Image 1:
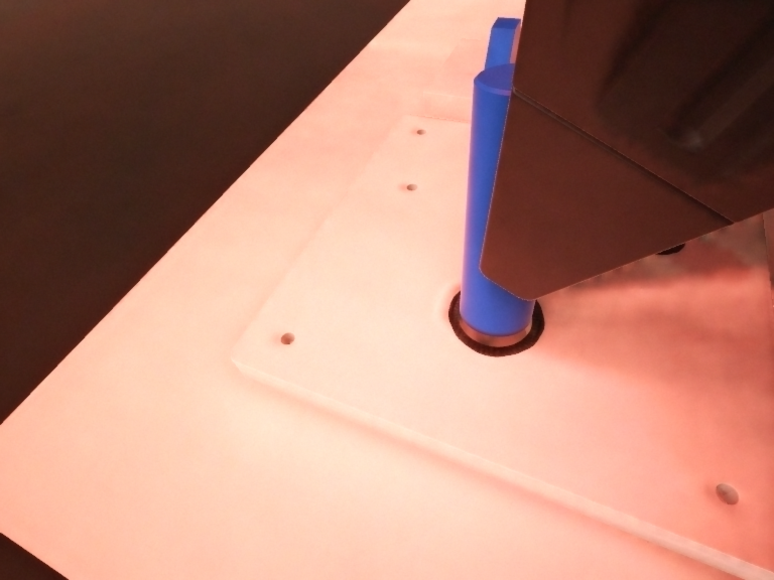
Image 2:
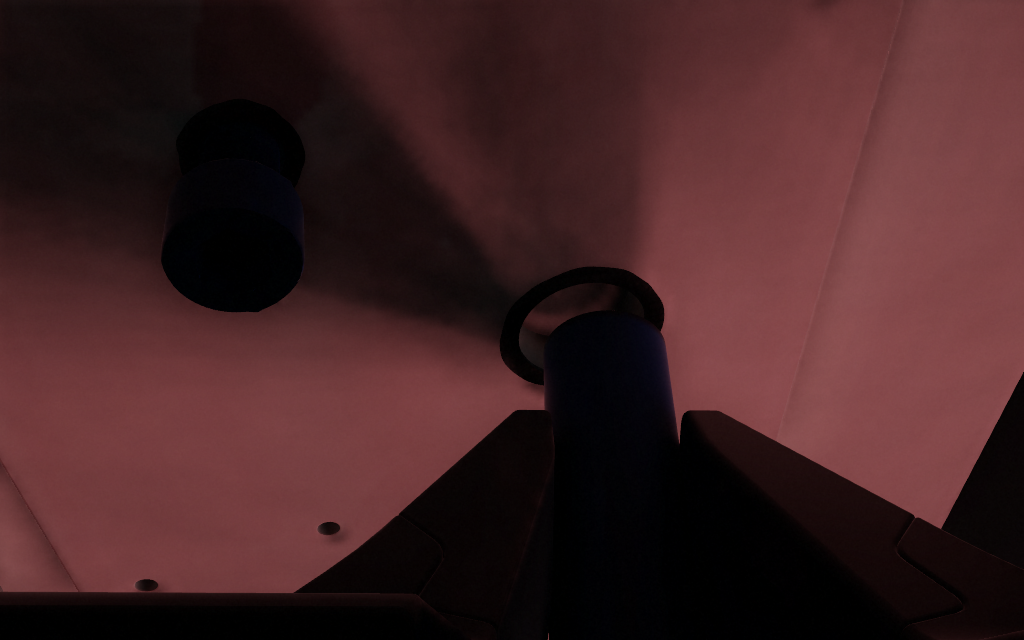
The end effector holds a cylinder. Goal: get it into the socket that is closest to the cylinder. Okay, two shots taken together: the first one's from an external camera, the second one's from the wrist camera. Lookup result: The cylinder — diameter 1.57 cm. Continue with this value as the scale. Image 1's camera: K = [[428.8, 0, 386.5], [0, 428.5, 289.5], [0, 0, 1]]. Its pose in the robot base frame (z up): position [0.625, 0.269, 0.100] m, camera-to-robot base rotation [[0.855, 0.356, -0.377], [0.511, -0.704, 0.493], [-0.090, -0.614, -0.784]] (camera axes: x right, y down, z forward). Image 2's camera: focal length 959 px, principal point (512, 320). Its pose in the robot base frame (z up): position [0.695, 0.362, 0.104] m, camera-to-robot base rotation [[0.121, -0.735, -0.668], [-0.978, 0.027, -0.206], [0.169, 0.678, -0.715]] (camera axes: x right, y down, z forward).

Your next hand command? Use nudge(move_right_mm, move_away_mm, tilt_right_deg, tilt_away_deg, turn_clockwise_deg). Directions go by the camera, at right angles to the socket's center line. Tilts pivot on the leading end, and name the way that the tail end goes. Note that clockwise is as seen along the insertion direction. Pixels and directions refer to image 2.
nudge(-1.9, -0.4, 11, 0, 0)
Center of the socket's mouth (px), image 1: (494, 315)
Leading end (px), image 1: (494, 312)
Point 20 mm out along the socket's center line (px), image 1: (505, 257)
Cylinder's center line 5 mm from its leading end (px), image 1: (497, 295)
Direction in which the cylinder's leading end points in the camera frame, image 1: [0.07, 0.75, 0.66]
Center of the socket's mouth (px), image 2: (582, 331)
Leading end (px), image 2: (604, 349)
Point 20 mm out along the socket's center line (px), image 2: (620, 449)
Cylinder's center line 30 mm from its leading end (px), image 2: (620, 557)
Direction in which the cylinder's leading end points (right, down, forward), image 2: [0.01, -0.73, 0.69]
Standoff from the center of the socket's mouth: 4 mm
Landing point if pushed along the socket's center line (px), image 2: (597, 329)
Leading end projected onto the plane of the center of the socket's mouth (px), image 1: (493, 322)
